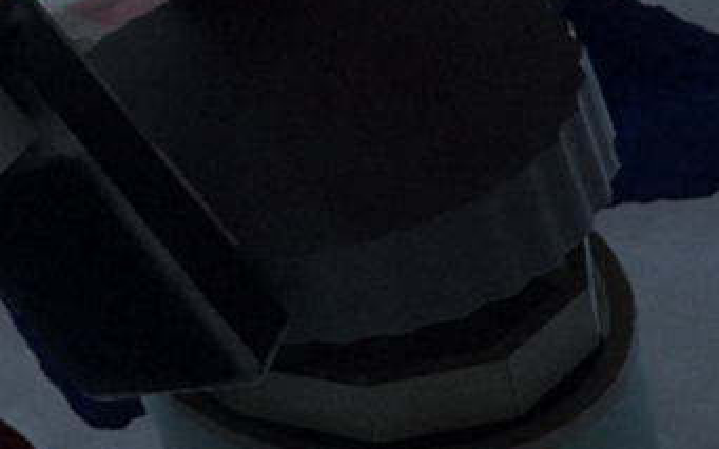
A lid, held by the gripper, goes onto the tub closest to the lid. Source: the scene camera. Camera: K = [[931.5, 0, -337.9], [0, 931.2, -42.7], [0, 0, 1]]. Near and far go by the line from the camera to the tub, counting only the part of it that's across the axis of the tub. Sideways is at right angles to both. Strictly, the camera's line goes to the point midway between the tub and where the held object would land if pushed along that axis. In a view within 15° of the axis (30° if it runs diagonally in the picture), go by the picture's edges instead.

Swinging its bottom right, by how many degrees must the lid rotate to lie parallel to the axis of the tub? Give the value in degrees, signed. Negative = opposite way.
-6
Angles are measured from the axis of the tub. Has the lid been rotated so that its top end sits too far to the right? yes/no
no
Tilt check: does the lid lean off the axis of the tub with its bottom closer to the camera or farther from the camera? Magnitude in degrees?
closer, 1 degree
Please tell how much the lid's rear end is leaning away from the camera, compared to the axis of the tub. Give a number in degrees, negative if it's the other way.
1
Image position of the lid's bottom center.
(294, 161)
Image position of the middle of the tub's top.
(316, 219)
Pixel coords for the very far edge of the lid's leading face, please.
(260, 40)
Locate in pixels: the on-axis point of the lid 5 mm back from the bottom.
(277, 124)
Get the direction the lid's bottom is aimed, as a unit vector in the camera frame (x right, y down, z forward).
[0.51, 0.83, 0.23]
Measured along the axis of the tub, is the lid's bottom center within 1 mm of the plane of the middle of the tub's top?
no
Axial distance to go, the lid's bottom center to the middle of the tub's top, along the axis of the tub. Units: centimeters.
0.77 cm
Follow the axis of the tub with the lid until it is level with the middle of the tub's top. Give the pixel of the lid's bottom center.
(311, 217)
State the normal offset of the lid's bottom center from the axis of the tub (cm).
0.06 cm
